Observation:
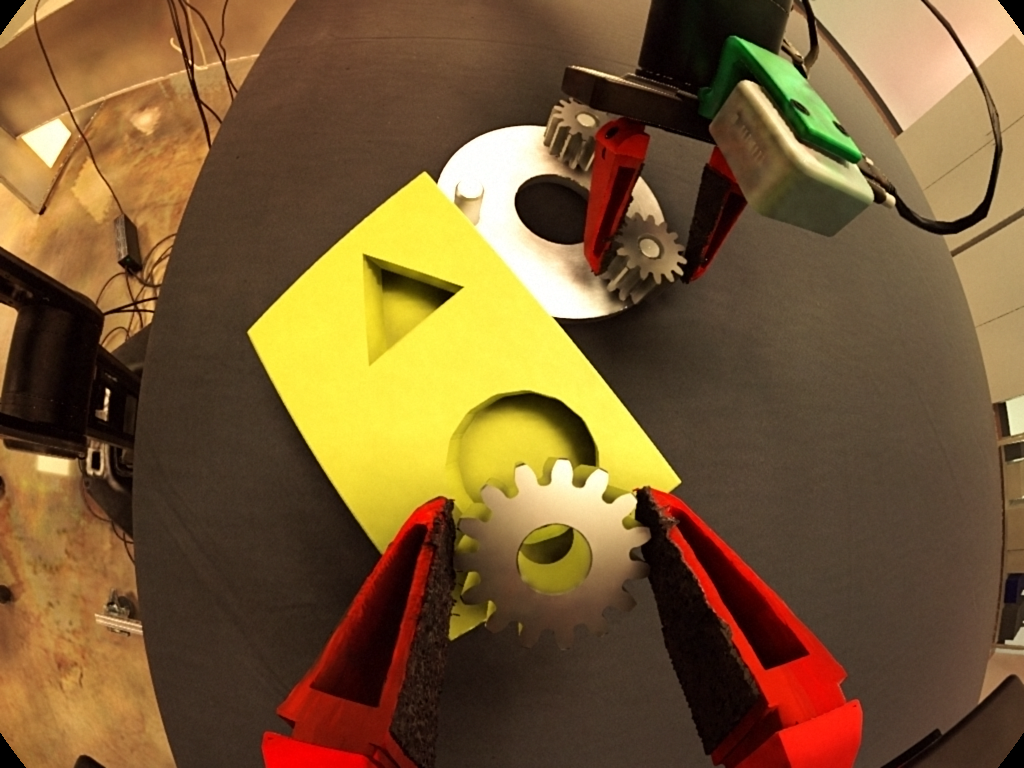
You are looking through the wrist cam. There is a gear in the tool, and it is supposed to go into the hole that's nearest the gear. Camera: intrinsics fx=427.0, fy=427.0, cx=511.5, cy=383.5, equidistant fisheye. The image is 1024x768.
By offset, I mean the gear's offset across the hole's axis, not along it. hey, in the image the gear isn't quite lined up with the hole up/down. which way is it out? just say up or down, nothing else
down

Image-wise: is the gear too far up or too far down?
Too far down

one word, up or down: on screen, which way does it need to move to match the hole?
up

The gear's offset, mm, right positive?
7.0 mm

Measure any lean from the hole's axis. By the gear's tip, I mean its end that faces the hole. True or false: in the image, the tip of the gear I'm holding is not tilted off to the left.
False

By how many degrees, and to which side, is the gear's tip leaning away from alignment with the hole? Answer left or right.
7.4 degrees, left

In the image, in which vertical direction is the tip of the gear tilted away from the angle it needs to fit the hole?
Down

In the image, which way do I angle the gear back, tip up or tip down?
Tip up
